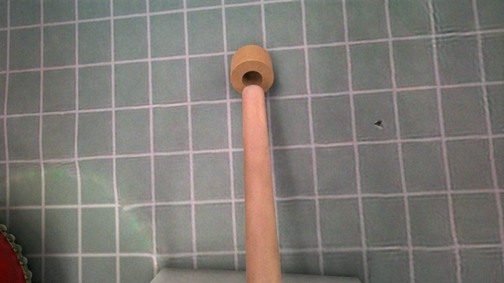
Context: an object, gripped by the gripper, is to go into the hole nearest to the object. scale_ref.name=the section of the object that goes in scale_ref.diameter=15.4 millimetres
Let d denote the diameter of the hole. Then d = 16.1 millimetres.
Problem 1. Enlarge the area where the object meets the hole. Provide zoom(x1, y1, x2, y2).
zoom(170, 40, 300, 170)
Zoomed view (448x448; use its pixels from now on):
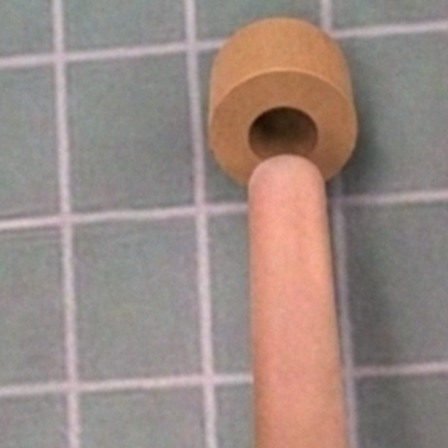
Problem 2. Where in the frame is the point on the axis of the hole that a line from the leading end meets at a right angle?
(286, 195)
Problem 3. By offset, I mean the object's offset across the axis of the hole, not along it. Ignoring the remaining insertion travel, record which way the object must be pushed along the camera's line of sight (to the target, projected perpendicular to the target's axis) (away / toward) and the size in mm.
Away, 5.8 mm
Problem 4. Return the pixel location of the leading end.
(285, 173)
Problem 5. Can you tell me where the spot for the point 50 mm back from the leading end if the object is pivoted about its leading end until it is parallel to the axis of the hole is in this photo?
(298, 374)
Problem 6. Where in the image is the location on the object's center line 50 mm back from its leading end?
(298, 390)
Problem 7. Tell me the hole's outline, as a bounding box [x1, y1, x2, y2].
[248, 106, 318, 165]
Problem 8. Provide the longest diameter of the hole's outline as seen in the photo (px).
70 px
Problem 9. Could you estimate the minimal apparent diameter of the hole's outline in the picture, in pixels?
59 px
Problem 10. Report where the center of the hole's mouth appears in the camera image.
(283, 137)
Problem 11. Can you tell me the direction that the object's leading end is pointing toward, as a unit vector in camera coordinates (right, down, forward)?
[-0.04, -0.86, 0.50]
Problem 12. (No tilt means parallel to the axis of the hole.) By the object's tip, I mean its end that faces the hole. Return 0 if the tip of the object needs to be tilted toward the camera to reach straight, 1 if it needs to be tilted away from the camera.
1
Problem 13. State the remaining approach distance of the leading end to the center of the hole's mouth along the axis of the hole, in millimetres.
19.8 mm
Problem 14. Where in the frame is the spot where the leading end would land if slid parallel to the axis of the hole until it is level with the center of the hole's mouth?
(281, 115)
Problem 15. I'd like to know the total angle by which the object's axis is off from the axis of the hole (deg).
6 degrees
